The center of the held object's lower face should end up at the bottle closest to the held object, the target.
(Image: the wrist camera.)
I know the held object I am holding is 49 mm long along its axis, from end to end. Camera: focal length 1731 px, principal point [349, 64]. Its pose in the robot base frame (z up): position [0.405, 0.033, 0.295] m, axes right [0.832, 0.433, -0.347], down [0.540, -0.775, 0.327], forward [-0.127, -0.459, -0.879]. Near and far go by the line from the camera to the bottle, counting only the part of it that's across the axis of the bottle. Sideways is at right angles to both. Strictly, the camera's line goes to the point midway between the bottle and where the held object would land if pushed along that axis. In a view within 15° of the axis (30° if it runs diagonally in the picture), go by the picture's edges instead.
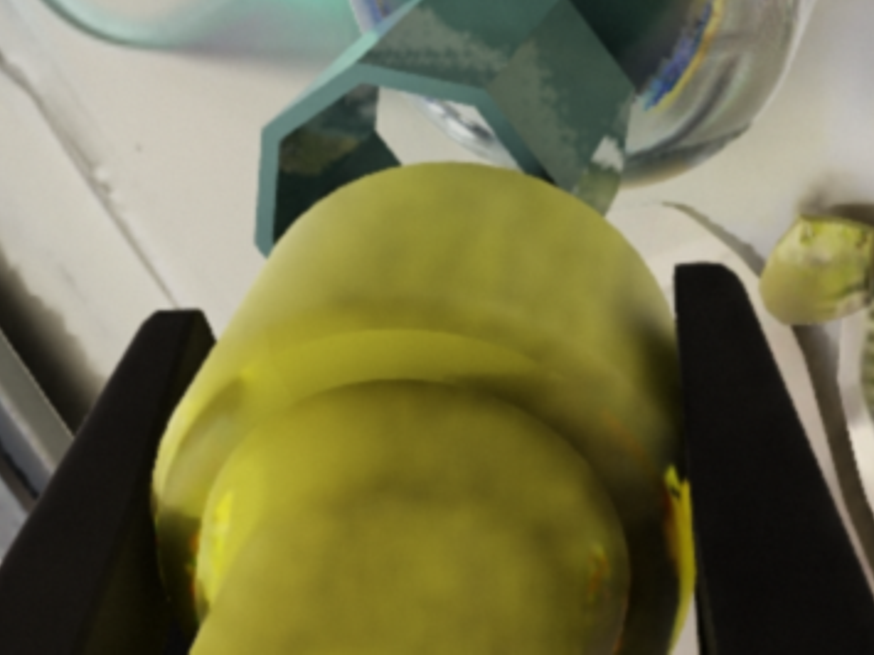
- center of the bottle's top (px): [404, 221]
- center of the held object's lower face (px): [461, 371]
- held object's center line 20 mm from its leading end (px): [422, 521]
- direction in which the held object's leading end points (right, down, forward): [0.16, -0.23, 0.96]
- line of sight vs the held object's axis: 24.1°
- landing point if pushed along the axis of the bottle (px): [499, 308]
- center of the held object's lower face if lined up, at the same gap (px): [359, 279]
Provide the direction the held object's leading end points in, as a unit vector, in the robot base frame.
[-0.11, -0.19, -0.98]
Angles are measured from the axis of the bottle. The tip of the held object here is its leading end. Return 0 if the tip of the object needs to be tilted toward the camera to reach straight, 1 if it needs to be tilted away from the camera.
0
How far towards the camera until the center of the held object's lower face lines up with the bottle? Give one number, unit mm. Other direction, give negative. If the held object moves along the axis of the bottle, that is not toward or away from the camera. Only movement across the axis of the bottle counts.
1
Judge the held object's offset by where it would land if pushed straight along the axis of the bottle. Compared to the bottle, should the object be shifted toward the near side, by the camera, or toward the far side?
Toward the near side, 1 mm.
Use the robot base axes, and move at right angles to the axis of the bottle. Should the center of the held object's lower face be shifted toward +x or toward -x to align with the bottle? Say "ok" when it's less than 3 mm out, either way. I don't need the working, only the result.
-x
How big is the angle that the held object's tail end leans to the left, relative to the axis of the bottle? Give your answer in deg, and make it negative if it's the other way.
-5.9
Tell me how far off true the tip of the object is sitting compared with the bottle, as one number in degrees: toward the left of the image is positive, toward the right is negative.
5.9°
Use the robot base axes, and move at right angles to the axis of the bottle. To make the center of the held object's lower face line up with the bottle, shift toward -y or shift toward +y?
+y
